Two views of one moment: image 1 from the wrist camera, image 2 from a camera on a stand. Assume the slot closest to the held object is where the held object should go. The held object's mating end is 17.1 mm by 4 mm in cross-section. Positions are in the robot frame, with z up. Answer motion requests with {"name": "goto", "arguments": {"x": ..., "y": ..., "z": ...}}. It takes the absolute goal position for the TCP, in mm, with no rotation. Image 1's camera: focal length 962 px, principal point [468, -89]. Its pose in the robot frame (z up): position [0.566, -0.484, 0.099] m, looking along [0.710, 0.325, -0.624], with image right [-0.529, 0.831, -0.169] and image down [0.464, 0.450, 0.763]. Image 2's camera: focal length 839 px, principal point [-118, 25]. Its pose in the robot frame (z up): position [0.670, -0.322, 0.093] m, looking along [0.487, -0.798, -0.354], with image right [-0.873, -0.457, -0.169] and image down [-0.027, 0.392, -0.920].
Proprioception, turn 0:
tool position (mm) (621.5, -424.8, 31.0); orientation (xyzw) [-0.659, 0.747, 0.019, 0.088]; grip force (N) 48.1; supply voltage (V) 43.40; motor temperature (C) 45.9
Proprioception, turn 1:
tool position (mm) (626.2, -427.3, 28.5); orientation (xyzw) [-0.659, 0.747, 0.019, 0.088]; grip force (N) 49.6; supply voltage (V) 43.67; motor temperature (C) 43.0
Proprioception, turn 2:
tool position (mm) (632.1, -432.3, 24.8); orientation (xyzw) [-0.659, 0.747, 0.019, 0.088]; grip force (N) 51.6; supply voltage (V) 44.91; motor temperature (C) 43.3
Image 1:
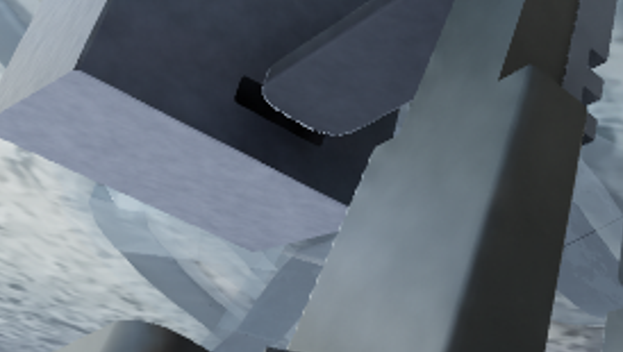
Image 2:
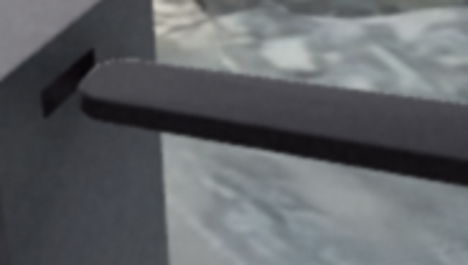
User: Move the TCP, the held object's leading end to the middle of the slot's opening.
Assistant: {"name": "goto", "arguments": {"x": 635.3, "y": -433.2, "z": 24.5}}
